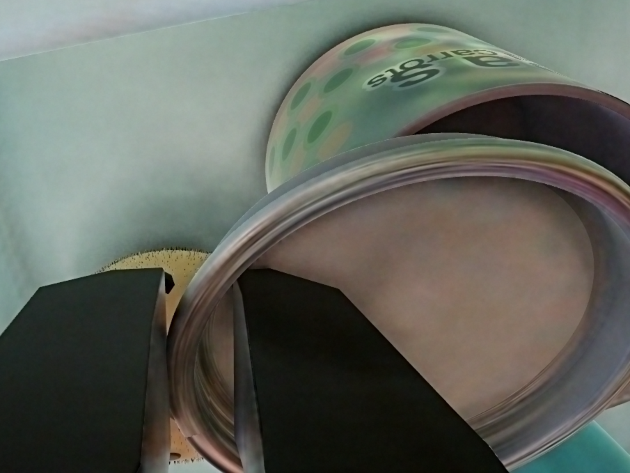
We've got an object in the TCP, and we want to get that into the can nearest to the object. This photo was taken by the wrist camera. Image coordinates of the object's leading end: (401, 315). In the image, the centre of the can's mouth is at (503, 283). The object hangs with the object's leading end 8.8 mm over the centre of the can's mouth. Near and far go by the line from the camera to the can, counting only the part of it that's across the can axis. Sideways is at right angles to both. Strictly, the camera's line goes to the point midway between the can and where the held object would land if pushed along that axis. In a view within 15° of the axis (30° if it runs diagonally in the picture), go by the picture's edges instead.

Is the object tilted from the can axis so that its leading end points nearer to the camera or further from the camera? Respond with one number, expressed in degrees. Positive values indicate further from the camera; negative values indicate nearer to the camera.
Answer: -10.4
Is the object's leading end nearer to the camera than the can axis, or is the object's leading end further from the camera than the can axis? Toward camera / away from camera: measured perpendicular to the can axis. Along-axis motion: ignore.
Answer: Nearer
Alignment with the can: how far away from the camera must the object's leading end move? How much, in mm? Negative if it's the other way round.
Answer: 11.9
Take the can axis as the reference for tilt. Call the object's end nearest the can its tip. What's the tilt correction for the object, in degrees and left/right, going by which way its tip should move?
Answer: 6.5° left
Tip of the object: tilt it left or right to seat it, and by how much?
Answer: Left by 6.5°
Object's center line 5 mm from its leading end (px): (412, 342)
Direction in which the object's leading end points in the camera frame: [-0.12, -0.58, 0.80]
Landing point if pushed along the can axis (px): (384, 283)
